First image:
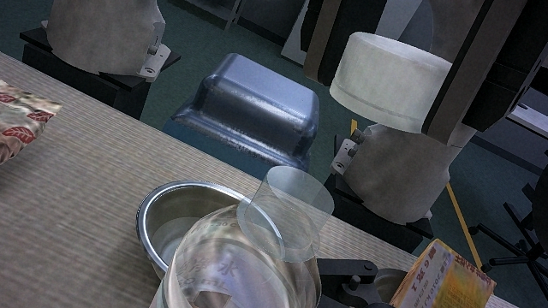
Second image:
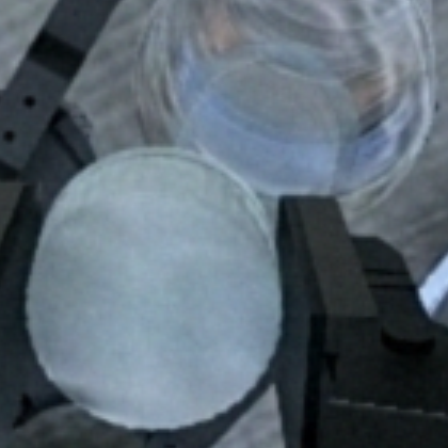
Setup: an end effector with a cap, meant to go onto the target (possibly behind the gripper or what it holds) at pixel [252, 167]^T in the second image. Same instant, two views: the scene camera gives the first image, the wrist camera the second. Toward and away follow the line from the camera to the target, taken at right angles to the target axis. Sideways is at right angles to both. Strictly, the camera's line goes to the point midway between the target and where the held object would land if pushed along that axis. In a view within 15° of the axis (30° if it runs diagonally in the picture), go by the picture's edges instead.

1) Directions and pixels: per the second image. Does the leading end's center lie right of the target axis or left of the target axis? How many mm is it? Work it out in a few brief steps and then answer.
Leading end at [157, 261], target at [252, 167]
Gap along the axis ≈ 37.5 mm
Pushed straight on, it lands at [203, 160]
Its miss has a component of 47.8 px left
Scale that way ≈ 6.45 px/mm
Offset = 47.8 / 6.45 = 7.4 mm
Answer: 7.4 mm left

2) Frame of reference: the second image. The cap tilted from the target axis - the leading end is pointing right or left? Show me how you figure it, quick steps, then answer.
Leading end at [157, 261]
10 mm back along its center line: [153, 293]
If it were straight, that would be at [141, 296]
The difference has a component of 10.5 px right
At about 8.36 px/mm, that's 10.5 / 8.36 = 1.3 mm
Its back end leans asin(1.3 / 10) = 7° that way, so its leading end points left
Answer: left

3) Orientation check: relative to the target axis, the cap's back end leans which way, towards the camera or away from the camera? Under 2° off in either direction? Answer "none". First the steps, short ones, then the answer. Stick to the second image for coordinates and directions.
Leading end at [157, 261]
10 mm back along its center line: [153, 293]
If it were straight, that would be at [141, 296]
The difference has a component of 7.5 px towards the camera
At about 7.46 px/mm, that's 7.5 / 7.46 = 1.0 mm
Its back end leans asin(1.0 / 10) = 6° that way, so its leading end points away from the camera
Answer: towards

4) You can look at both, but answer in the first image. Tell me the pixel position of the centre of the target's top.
[301, 189]

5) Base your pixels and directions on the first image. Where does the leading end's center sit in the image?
[381, 107]

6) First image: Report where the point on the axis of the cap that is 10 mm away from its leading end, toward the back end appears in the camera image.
[396, 73]

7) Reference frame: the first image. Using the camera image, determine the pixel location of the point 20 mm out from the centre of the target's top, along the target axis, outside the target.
[330, 141]

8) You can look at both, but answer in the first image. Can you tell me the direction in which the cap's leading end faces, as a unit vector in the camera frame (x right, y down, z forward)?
[-0.28, 0.85, 0.44]

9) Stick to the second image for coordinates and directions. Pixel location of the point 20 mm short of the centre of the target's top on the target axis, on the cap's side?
[235, 217]

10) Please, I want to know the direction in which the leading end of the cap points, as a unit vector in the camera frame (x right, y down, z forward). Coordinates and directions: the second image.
[0.02, -0.21, 0.98]

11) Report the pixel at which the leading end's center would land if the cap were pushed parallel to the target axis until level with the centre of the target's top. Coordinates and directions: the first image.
[317, 205]

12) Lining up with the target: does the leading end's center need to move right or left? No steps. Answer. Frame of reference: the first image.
left

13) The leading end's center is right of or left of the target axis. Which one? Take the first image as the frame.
right

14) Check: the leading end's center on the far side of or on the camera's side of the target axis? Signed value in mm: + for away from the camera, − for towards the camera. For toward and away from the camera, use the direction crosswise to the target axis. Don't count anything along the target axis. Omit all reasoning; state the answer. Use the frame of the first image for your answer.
-2.8

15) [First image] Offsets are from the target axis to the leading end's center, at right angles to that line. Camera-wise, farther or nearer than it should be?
Nearer
